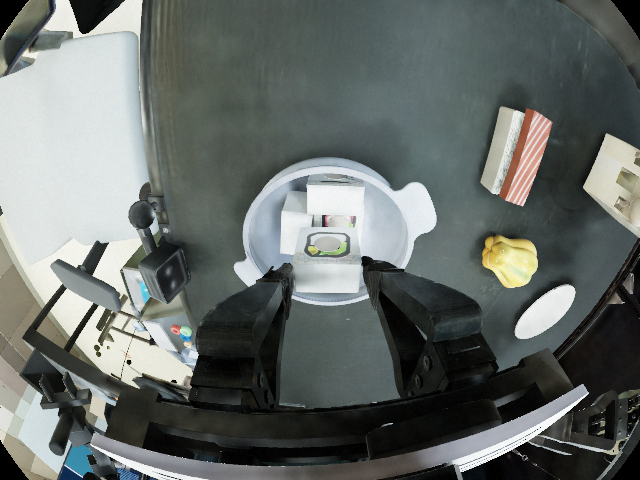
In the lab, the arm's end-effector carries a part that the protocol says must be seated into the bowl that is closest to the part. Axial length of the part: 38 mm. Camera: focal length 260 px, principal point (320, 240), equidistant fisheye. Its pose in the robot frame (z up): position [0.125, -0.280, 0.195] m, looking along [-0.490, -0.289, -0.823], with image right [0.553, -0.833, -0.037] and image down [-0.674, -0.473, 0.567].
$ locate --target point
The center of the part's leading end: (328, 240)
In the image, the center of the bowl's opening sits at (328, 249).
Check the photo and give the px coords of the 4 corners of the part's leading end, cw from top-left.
(299, 227), (356, 227), (355, 253), (301, 253)
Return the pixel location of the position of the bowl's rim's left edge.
(249, 247)
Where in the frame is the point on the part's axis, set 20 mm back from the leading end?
(327, 259)
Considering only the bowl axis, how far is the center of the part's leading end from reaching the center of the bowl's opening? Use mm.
2 mm
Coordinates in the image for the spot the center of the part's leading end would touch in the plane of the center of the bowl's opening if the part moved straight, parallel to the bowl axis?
(328, 239)
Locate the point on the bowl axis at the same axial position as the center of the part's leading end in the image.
(328, 250)
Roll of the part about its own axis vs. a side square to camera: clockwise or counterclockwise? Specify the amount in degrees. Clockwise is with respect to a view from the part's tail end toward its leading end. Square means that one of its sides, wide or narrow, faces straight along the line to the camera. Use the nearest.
2° counterclockwise
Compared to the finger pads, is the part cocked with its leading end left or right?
right
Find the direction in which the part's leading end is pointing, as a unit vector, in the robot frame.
[-0.01, -0.01, -1.00]
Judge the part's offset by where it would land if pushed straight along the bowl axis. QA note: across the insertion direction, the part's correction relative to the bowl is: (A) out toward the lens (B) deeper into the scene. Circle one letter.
B
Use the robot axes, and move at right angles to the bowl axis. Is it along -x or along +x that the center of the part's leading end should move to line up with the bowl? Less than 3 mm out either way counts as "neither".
-x
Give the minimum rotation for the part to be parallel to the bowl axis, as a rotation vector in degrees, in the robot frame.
[1, 0, 0]
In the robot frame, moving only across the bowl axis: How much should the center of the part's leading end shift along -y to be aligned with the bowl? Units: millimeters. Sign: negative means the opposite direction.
5
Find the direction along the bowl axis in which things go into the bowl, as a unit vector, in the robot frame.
[0.00, 0.00, -1.00]
